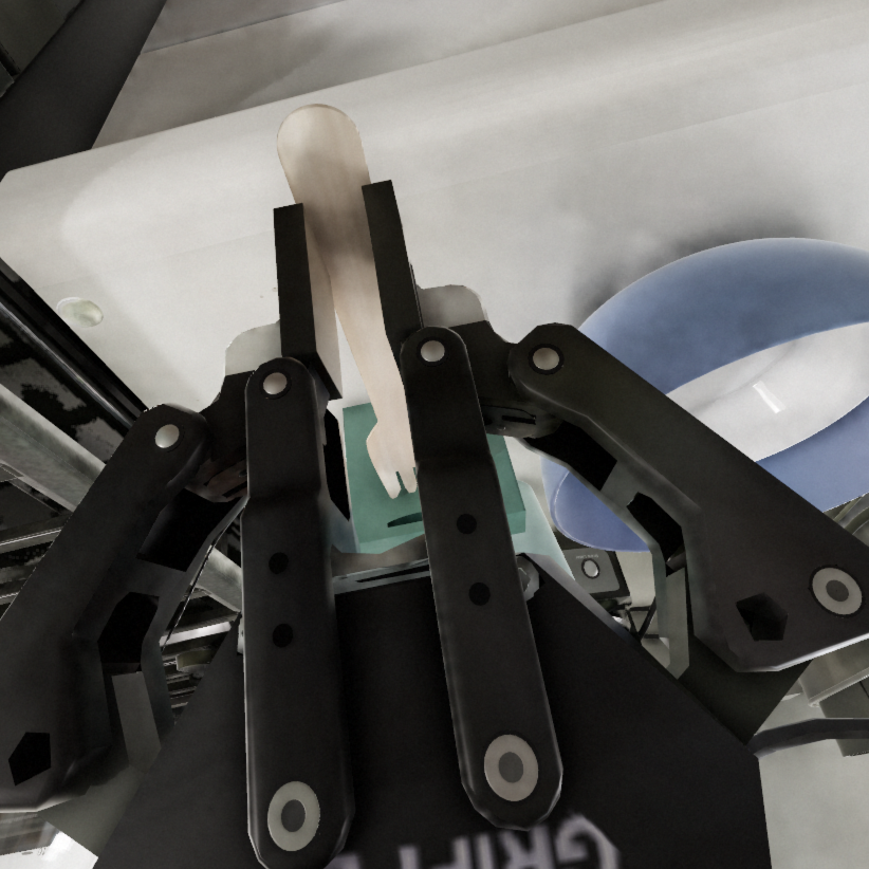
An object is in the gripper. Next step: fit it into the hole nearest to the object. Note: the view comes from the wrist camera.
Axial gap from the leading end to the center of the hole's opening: 2 mm
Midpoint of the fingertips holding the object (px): (345, 230)
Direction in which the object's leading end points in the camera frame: [0.15, 0.64, 0.75]
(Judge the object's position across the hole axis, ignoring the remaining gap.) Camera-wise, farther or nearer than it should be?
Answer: Farther
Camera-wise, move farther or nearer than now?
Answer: Nearer
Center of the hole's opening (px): (420, 516)
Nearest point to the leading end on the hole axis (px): (419, 514)
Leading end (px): (420, 490)
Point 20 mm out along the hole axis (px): (413, 494)
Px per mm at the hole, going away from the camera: 2.3
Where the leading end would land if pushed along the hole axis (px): (421, 492)
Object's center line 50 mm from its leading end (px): (401, 424)
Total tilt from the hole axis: 0.2°
